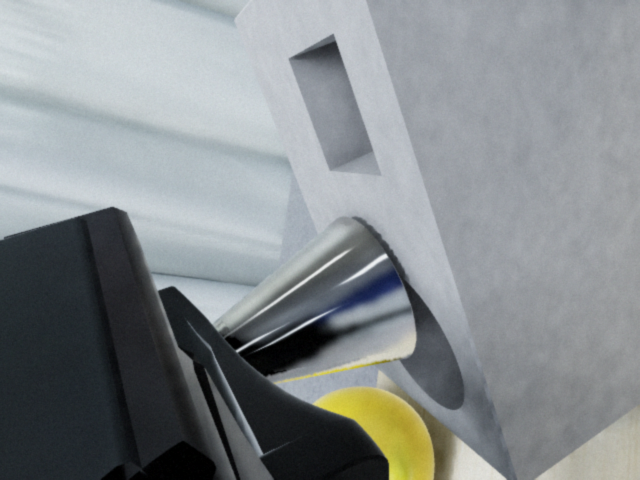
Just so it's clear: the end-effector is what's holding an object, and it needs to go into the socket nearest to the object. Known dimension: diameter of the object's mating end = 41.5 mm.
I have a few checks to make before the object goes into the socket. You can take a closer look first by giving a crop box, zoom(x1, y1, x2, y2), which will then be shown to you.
zoom(120, 10, 500, 390)
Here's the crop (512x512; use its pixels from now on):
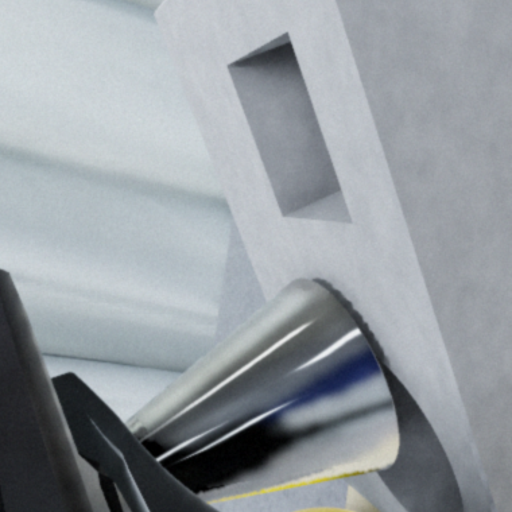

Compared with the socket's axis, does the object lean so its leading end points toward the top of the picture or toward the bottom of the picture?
Down

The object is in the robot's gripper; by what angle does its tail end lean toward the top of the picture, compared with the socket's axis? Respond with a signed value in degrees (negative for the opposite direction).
2

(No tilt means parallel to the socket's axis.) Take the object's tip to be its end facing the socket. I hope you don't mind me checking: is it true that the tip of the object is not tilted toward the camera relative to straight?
Yes

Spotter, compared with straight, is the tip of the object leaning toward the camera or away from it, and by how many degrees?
Away from the camera, 4°

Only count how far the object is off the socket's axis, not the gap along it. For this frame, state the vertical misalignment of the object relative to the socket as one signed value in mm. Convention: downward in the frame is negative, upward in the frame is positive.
+16.5 mm

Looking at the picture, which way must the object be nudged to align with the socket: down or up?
Down

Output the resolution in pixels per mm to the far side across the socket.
1.7

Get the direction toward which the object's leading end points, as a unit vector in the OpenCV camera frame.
[0.87, -0.38, 0.31]

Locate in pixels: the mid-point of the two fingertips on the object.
x=45, y=459

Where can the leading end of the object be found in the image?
x=336, y=374

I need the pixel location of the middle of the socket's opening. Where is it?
x=392, y=439

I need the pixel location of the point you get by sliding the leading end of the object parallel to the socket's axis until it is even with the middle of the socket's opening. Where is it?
x=350, y=366

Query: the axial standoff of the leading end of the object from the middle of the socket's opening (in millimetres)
3.4 mm
